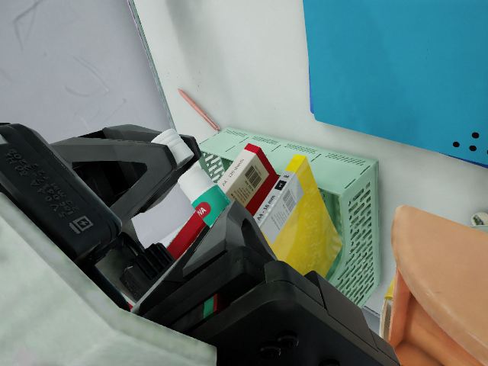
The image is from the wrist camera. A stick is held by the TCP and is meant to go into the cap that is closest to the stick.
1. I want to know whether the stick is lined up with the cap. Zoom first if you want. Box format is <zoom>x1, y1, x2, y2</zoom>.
<zoom>130, 140, 230, 240</zoom>
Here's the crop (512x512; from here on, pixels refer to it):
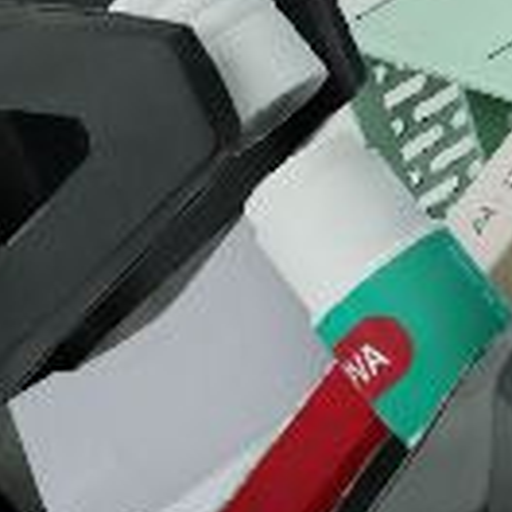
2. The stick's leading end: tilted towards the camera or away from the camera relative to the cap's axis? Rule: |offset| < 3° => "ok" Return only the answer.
away
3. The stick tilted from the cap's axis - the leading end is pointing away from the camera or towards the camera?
away
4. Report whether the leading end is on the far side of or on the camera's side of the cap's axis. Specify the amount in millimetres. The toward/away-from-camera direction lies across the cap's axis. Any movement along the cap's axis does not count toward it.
Can't tell exactly from this view: somewhere between 14.0 mm to the camera's side and 1.0 mm to the camera's side. I'd look again from closer, or from another side.
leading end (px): (296, 168)
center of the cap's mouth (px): (262, 122)
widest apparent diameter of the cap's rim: 150 px
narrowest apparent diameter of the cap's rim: 22 px
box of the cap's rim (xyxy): [202, 76, 321, 169]
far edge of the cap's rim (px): (269, 131)
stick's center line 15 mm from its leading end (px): (375, 270)
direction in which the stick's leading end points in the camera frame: [-0.62, -0.78, 0.07]
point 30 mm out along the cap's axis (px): (418, 321)
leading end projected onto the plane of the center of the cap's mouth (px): (257, 119)
